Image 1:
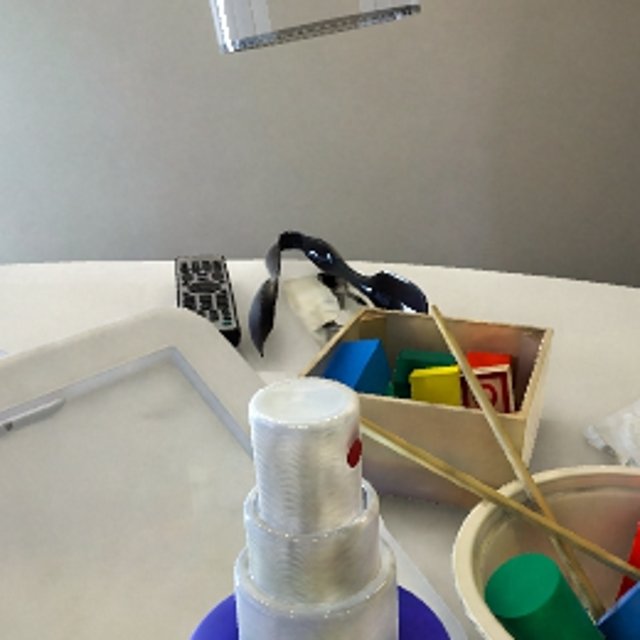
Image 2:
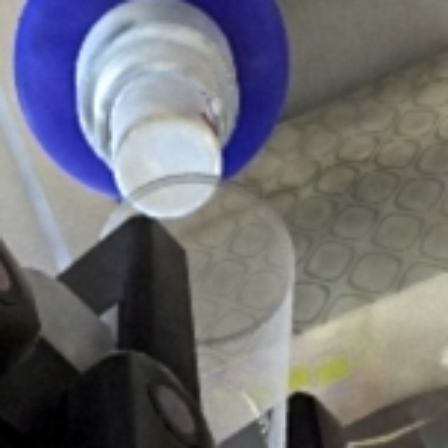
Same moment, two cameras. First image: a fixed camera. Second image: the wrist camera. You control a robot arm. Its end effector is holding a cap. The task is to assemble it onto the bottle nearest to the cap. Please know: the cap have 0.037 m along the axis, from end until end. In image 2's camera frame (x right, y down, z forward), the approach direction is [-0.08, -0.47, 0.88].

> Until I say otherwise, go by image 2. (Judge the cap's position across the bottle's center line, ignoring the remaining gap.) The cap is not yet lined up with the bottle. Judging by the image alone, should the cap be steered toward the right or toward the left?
Toward the left

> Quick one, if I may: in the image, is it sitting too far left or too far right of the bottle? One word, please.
right

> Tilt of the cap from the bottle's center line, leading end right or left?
right

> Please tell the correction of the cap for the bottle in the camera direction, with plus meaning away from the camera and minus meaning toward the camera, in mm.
+4 mm

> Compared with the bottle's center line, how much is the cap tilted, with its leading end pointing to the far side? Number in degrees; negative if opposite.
-6

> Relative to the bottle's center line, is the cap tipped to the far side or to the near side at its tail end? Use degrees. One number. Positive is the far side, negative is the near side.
6
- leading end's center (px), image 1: (320, 33)
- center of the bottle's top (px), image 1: (304, 398)
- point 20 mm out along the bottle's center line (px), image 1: (297, 260)
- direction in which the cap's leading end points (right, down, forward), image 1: [0.17, 0.86, 0.49]
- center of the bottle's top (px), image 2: (168, 168)
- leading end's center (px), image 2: (195, 262)
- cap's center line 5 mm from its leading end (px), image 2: (193, 284)
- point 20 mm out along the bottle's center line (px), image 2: (176, 216)
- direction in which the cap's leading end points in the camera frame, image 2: [0.05, -0.57, 0.82]
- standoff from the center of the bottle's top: 45 mm
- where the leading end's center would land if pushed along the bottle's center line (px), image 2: (174, 142)
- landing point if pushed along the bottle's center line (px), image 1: (330, 394)
